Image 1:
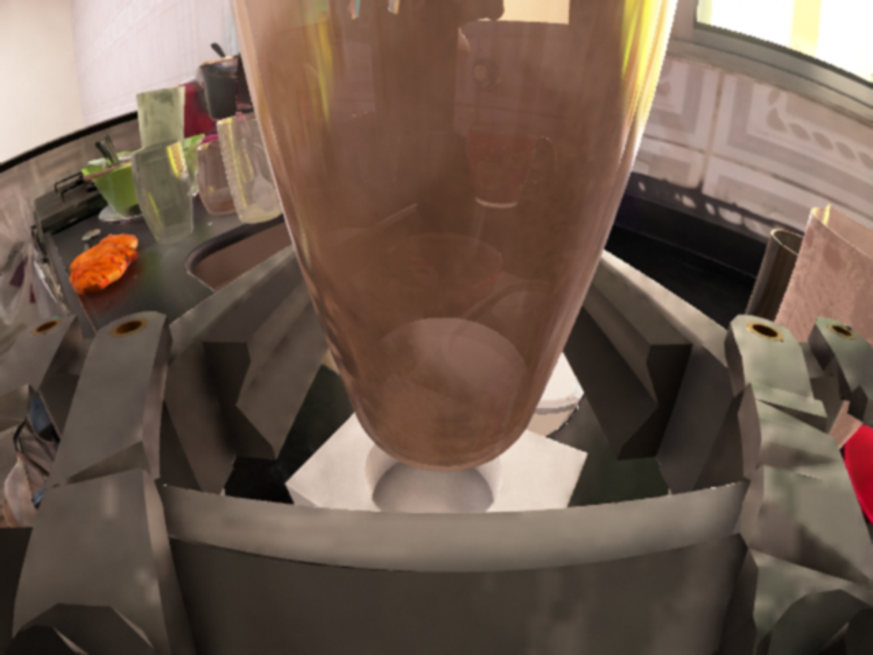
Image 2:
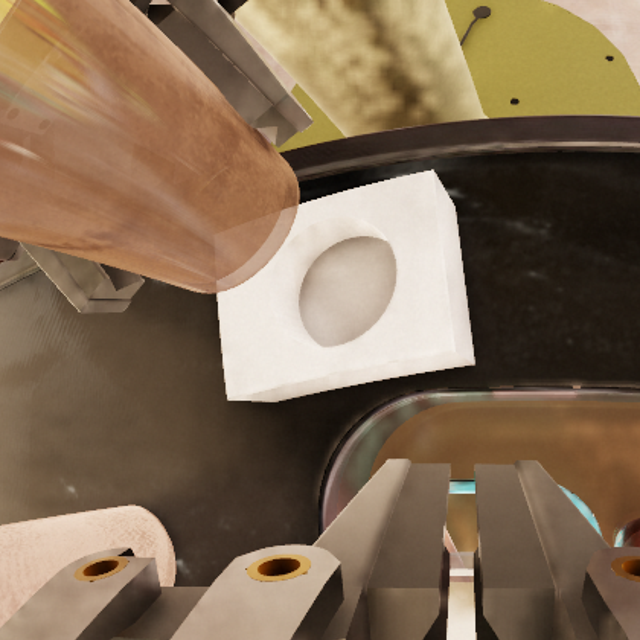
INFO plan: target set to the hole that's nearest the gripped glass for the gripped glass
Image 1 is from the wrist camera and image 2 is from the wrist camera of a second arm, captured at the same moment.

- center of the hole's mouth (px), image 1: [433, 469]
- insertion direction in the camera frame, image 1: [-0.02, 0.80, 0.59]
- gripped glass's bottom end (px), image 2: [234, 223]
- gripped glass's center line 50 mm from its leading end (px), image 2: [128, 158]
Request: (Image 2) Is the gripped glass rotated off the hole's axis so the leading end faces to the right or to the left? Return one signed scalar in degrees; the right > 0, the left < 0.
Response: 4.8
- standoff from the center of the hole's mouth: 58 mm
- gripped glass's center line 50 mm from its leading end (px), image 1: [448, 247]
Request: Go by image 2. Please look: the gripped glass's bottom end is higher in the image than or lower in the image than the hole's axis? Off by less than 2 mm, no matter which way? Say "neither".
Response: higher
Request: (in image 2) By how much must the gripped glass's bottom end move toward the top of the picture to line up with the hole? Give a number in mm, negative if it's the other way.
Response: -9
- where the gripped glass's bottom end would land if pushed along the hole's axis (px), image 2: [309, 263]
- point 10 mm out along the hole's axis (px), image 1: [433, 455]
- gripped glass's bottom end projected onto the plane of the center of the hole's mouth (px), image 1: [439, 496]
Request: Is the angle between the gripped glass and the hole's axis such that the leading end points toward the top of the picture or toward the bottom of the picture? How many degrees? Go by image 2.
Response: down, 7.8 deg
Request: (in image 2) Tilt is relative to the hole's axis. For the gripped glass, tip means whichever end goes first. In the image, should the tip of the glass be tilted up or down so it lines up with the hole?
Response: up
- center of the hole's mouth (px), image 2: [330, 280]
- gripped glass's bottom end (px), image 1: [444, 393]
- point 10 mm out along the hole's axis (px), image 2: [320, 275]
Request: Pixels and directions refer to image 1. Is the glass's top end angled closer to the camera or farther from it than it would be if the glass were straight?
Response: It's angled closer to the camera.
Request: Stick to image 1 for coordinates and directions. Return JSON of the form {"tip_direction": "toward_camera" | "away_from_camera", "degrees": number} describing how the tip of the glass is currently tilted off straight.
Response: {"tip_direction": "away_from_camera", "degrees": 9.2}
